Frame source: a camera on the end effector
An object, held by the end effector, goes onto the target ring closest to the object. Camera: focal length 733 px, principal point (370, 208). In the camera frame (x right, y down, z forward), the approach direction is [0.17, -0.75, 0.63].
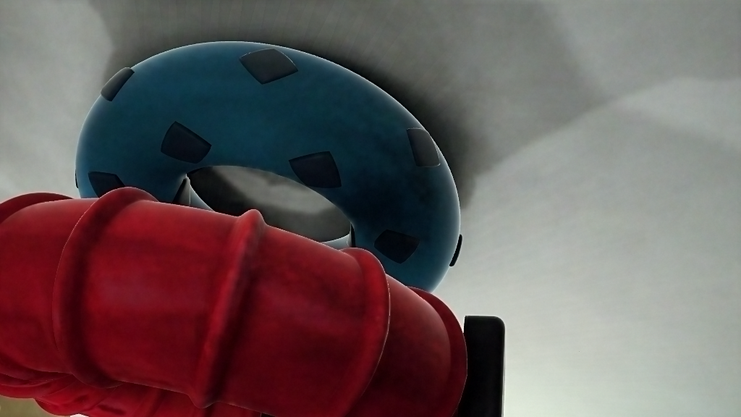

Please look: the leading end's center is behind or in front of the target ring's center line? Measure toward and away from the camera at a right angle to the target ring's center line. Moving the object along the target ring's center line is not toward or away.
in front
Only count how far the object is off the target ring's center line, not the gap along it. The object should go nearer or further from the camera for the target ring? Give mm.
Further, 25.5 mm.
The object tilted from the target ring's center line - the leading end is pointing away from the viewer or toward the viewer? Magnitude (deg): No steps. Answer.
toward, 13.9 degrees
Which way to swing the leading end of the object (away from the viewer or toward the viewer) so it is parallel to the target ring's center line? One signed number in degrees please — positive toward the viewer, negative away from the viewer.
-13.9
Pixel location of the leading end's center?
(237, 283)
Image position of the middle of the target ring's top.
(252, 255)
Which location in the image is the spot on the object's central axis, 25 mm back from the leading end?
(200, 412)
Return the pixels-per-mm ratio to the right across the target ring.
4.2
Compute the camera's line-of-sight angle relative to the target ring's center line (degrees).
56.6 degrees
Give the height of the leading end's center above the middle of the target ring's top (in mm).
24.0 mm
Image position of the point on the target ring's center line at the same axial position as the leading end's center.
(222, 341)
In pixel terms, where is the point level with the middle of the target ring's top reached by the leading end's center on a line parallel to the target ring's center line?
(269, 191)
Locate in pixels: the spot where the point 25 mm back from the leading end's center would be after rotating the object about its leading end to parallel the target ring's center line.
(195, 401)
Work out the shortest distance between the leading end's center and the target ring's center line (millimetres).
25.5 mm
